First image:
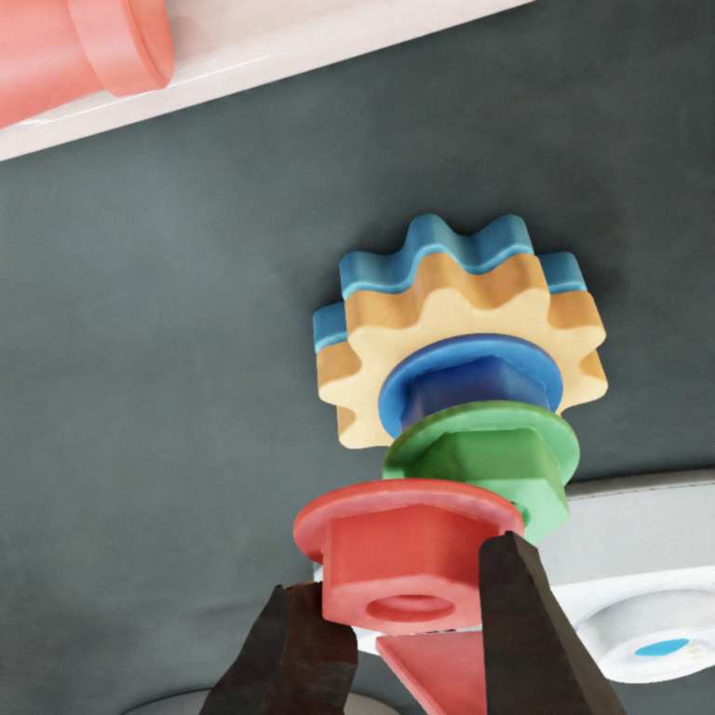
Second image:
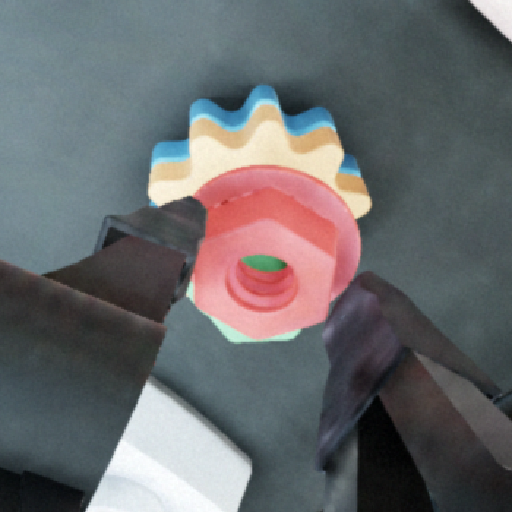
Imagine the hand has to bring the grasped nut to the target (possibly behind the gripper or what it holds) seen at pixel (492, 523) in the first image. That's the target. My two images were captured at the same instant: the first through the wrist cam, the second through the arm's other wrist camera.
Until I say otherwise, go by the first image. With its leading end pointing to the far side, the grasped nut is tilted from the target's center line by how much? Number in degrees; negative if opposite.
-7
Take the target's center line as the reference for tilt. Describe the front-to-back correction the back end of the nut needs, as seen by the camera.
Leaning toward the camera
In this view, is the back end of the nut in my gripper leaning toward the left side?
Yes
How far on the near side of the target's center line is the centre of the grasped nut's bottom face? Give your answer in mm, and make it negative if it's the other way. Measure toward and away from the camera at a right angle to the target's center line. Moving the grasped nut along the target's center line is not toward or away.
13.0
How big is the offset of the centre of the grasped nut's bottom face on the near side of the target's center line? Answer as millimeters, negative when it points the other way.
13.0
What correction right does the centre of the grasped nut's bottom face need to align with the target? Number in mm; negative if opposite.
13.3
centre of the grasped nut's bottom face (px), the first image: (407, 526)
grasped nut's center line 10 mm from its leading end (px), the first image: (409, 591)
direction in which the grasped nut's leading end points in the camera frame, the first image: [0.00, -0.83, 0.56]
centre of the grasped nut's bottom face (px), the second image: (267, 243)
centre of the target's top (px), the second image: (262, 301)
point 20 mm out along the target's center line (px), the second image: (270, 368)
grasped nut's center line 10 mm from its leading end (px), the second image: (263, 275)
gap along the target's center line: 5.7 mm
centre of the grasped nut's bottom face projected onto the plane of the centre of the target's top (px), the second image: (265, 226)
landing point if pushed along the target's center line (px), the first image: (403, 494)
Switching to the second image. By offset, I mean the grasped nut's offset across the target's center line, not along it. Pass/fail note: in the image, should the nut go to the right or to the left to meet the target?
To the left
